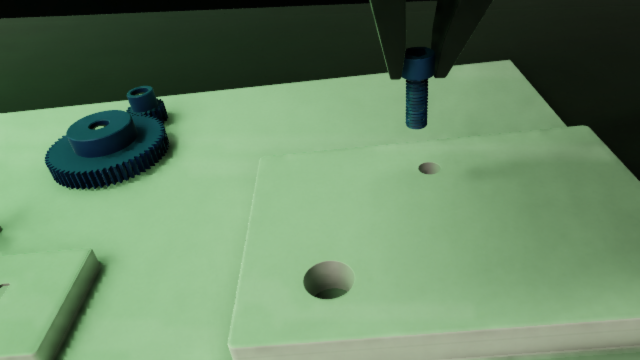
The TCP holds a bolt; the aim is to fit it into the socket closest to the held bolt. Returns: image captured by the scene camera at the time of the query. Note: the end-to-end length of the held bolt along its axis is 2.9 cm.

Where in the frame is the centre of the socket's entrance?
(429, 167)
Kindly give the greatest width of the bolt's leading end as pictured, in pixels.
22 px
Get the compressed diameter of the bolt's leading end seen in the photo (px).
10 px
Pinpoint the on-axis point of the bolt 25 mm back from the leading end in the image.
(416, 63)
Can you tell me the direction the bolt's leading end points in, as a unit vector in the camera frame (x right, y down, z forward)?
[0.10, 0.82, 0.56]
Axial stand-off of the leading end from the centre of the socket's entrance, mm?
23.5 mm
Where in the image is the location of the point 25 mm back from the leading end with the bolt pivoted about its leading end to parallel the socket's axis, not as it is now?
(416, 63)
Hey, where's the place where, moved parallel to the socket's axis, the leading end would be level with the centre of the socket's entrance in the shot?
(416, 173)
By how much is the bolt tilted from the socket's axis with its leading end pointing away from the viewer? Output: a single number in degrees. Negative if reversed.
-1.0
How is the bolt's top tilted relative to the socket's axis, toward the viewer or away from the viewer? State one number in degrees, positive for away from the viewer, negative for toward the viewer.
+1.0
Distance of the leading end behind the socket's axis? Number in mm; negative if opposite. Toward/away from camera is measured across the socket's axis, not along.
-4.4
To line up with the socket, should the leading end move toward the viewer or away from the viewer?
Away
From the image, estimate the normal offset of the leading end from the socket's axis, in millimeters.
7.0 mm
